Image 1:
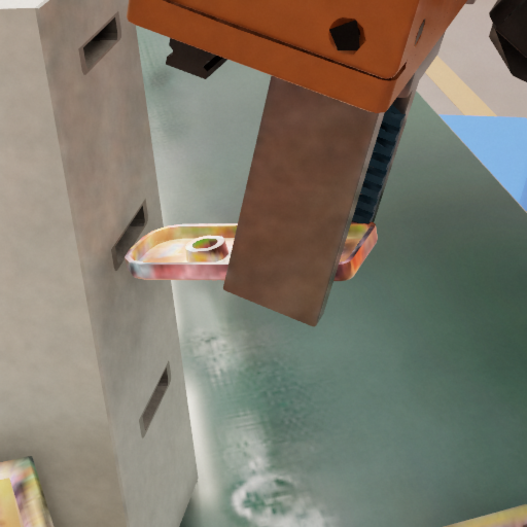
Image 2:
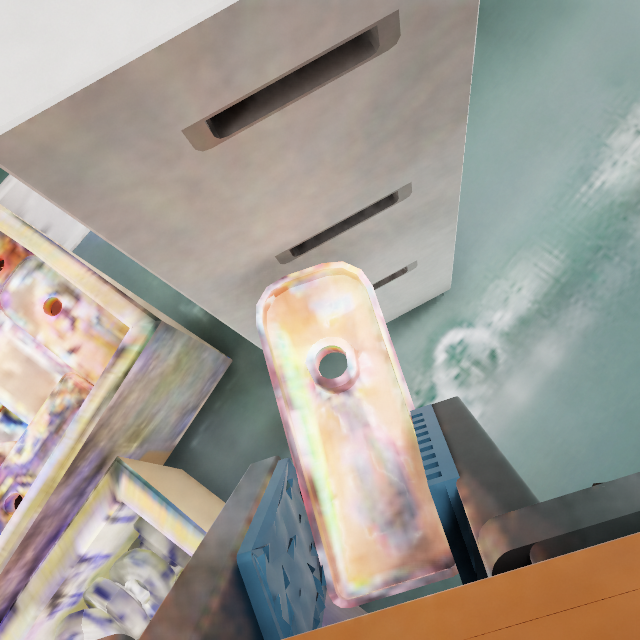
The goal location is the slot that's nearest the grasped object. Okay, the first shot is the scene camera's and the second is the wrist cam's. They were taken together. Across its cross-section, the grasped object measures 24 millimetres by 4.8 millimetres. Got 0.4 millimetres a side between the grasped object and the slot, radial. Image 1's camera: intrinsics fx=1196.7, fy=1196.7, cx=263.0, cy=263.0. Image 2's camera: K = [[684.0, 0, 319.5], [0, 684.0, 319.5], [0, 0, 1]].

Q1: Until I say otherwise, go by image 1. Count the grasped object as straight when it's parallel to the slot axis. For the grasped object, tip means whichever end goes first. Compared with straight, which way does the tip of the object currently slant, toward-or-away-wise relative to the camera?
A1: Away from the camera

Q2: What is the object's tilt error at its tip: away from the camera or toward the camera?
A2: The tip is off by 11.5° away from the camera.

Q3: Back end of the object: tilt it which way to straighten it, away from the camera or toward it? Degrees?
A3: Away from the camera, 11.5°

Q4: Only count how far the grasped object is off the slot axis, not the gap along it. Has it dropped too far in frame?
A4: Yes

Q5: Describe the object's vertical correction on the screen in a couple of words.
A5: Move it up

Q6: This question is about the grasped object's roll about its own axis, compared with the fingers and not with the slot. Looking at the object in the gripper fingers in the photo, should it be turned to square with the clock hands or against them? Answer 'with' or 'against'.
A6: against

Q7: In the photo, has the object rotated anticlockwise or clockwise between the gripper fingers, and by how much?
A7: It has rotated 2.5° clockwise between the fingers.

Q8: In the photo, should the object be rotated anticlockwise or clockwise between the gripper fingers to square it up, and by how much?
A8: It should be rotated 2.5° anticlockwise between the fingers.

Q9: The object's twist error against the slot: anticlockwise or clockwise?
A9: The twist error is clockwise.

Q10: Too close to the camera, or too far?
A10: Too close.

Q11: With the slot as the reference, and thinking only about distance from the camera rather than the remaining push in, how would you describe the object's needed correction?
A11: Further from the camera
